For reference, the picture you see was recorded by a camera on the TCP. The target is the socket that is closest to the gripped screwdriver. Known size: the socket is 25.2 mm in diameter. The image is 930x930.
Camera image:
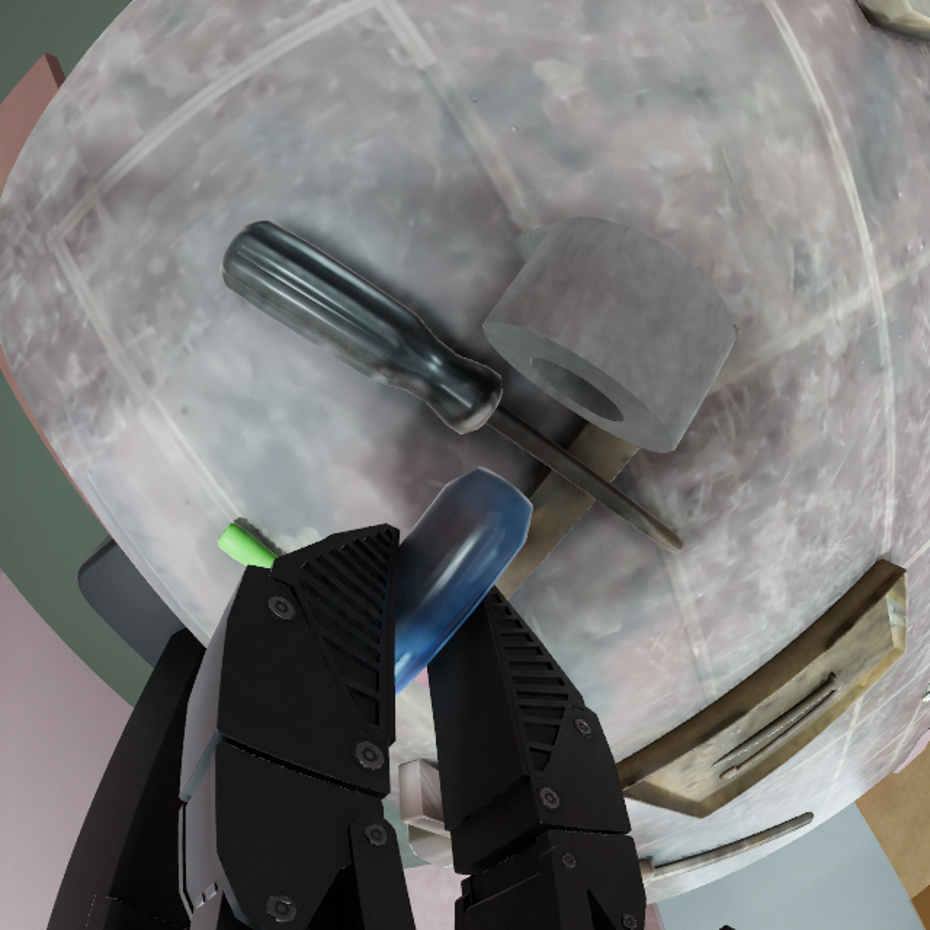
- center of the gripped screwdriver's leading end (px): [509, 482]
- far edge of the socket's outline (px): [570, 399]
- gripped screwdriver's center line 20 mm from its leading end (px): [459, 547]
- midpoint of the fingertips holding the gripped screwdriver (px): [412, 587]
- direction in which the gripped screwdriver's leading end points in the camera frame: [0.58, -0.79, -0.20]
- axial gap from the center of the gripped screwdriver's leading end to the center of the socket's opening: 26.0 mm
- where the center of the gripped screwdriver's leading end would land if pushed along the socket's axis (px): [570, 389]
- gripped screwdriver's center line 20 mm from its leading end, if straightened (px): [461, 552]
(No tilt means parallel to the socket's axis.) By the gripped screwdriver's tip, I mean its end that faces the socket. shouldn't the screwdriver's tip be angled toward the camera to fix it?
no
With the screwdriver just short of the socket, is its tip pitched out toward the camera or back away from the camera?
Out toward the camera
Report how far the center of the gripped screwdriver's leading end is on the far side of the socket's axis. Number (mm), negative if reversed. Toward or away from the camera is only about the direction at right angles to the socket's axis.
+2.7
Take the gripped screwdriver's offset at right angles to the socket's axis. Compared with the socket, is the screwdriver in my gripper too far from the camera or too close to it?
It's too far from the camera.
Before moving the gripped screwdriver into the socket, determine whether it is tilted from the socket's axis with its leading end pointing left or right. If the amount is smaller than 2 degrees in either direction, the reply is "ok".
right
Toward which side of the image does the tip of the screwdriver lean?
Right
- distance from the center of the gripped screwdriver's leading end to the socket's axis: 3.0 mm
